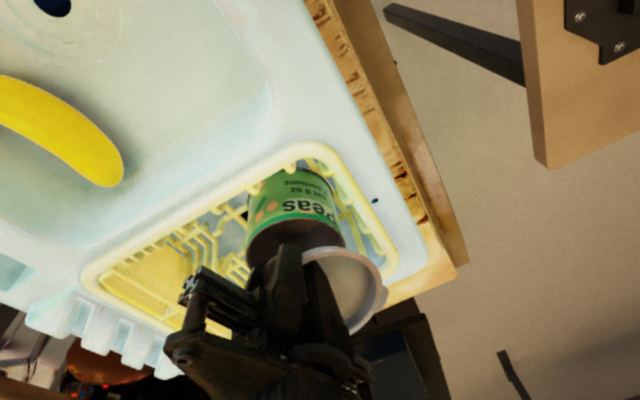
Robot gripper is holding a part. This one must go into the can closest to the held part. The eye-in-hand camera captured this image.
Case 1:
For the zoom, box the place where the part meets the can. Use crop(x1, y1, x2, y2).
crop(200, 140, 460, 400)
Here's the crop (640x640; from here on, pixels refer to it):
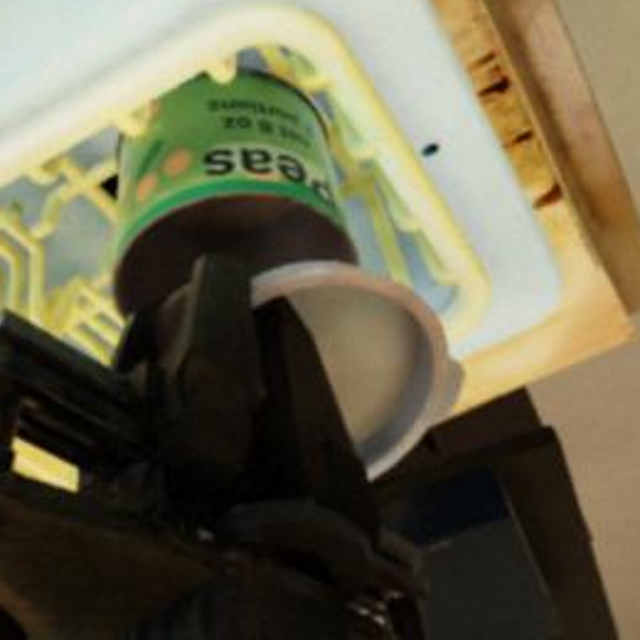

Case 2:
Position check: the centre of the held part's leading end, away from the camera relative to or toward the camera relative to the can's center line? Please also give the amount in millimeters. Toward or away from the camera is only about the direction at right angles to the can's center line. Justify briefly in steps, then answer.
Leading end at (300, 368), can at (237, 285)
Gap along the axis ≈ 26.6 mm
Pushed straight in, it lands at (286, 283)
Its miss has a component of 5.3 px away from the camera
Scale that way ≈ 2.62 px/mm
Offset = 5.3 / 2.62 = 2.0 mm
Answer: Away, 2.0 mm

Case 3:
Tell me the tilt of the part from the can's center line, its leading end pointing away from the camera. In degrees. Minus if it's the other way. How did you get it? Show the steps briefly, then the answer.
Leading end at (300, 368)
10 mm back along its center line: (312, 397)
If it were straight, that would be at (307, 405)
The difference has a component of 5.5 px toward the camera
At about 2.62 px/mm, that's 5.5 / 2.62 = 2.1 mm
Its rear end leans asin(2.1 / 10) = 12° that way, so its leading end points away from the camera
Answer: 12

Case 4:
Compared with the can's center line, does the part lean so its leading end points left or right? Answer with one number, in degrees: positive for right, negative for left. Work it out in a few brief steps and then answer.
Leading end at (300, 368)
10 mm back along its center line: (312, 397)
If it were straight, that would be at (307, 405)
The difference has a component of 6.0 px right
At about 4.5 px/mm, that's 6.0 / 4.5 = 1.3 mm
Its rear end leans asin(1.3 / 10) = 7° that way, so its leading end points left
Answer: -7

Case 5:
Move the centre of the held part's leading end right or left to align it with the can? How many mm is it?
Left, 12.5 mm

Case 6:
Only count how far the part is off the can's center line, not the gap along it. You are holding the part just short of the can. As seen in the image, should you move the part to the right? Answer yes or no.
No

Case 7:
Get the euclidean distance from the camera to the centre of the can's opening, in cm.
19.9 cm

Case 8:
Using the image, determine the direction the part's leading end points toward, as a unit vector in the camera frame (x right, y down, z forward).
[-0.25, -0.40, 0.88]

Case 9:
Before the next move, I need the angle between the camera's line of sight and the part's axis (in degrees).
43°
